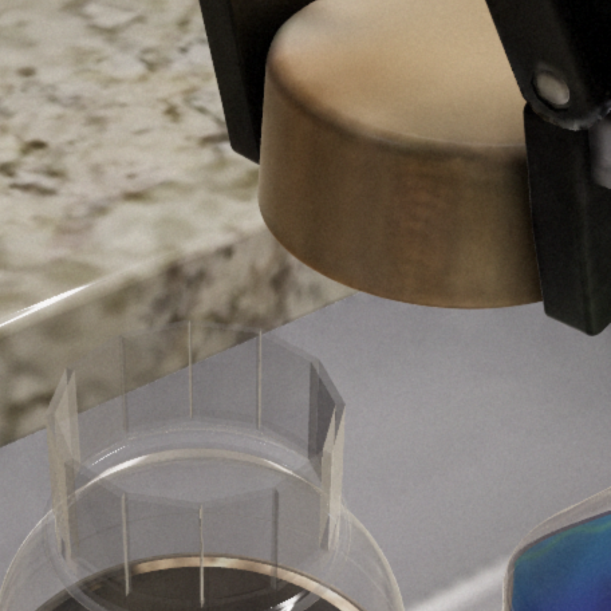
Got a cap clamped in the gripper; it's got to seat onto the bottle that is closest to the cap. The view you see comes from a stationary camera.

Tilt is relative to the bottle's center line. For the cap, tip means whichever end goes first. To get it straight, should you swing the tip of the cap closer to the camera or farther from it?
farther
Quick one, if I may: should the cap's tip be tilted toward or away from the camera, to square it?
Away
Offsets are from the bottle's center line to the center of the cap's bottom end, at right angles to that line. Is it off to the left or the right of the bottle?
right
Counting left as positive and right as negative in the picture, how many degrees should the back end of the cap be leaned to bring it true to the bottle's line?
3°
